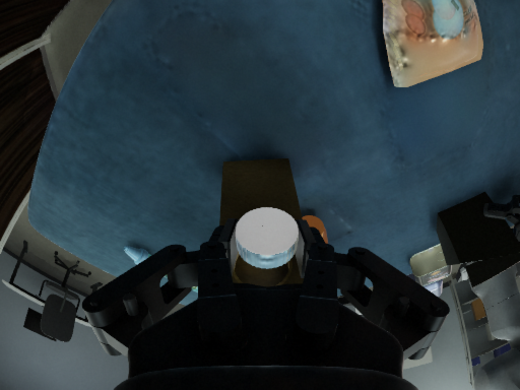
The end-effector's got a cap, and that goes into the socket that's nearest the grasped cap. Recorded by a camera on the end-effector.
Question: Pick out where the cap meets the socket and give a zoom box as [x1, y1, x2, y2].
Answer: [190, 200, 320, 330]
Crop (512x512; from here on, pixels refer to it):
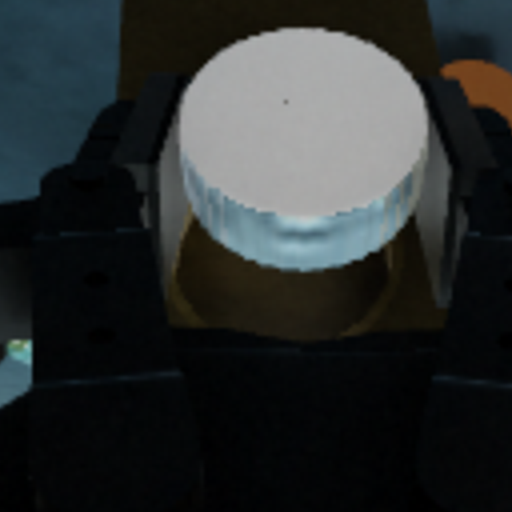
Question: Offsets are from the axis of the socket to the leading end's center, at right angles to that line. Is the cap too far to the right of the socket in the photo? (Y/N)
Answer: Y
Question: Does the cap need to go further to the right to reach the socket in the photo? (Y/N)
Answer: N
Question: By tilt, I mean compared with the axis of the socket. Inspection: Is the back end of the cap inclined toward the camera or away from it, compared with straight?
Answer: The back end is inclined 7° away from the camera.
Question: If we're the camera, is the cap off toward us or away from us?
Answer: away from us
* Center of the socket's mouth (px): (281, 246)
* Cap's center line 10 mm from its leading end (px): (303, 130)
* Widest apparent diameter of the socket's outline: 220 px
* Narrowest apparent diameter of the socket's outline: 195 px
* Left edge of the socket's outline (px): (172, 244)
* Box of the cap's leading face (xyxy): [183, 80, 421, 271]
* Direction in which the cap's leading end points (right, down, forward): [0.01, 0.74, 0.67]
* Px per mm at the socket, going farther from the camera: 5.0
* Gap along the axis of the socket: 21.2 mm
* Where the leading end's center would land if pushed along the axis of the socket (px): (301, 226)
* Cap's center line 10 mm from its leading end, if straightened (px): (303, 136)
